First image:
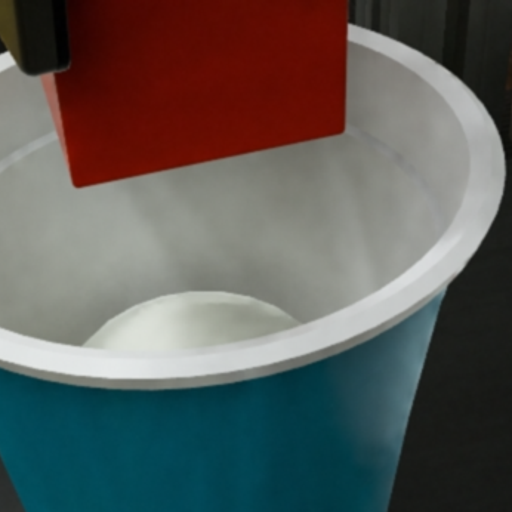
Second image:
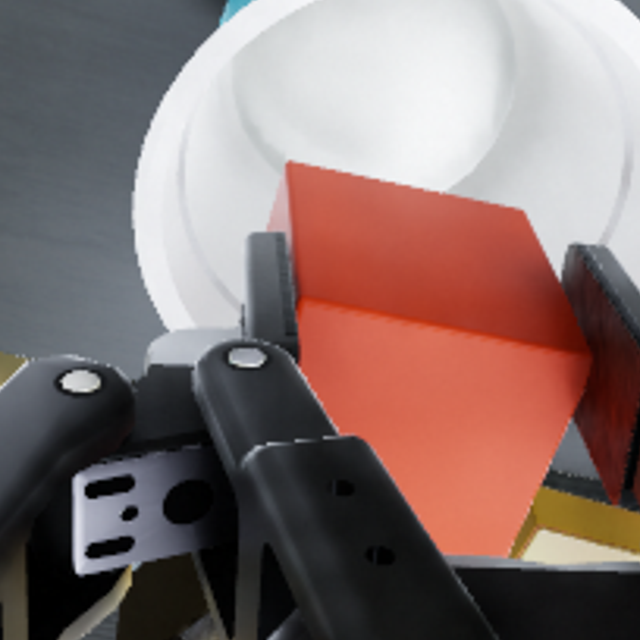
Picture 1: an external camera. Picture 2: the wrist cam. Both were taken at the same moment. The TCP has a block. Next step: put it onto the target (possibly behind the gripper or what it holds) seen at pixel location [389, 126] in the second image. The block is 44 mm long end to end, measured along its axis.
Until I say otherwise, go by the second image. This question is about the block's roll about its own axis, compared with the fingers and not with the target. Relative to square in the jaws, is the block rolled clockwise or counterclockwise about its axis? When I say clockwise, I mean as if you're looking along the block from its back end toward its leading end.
clockwise
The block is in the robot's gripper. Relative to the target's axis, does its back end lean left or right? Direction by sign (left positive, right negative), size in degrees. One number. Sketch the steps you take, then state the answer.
Leading end at [371, 286]
30 mm back along its center line: [393, 389]
If it were straight, that would be at [395, 389]
The difference has a component of 1.9 px left
At about 6.34 px/mm, that's 1.9 / 6.34 = 0.3 mm
Its back end leans asin(0.3 / 30) = 1° that way, so its leading end points right
Answer: 1
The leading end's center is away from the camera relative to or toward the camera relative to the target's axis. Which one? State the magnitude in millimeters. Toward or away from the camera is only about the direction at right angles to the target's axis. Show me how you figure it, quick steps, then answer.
The second image: leading end at [371, 286], target at [389, 126]
The first image: leading end at [178, 97], target at [192, 336]
Let g be the gap along the axis, d the offset away from the second image's camera, and s the offset to the right in the second image
s ≈ -11.5 mm
In the second image it looks 26.9 mm out along the axis: 0.43 g + 0.9 d + 0.05 s = 26.9
In the first image it looks 40.9 mm out along the axis: 0.73 g + 0.52 d - 0.44 s = 40.9
Solving: g = 41.5 mm, d = 10.7 mm
Answer: away, 10.7 mm
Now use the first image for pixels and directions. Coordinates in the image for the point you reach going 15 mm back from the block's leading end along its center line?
[171, 16]
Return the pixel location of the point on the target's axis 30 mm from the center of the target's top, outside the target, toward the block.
[178, 204]
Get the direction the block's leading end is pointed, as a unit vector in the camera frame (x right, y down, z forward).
[0.11, 0.78, 0.62]
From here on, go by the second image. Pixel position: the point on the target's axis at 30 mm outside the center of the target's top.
[410, 192]
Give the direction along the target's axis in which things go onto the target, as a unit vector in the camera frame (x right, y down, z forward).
[0.01, -0.42, 0.91]
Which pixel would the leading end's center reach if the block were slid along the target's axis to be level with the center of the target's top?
[348, 182]
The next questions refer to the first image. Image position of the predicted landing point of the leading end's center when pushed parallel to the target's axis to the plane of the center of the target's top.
[196, 281]
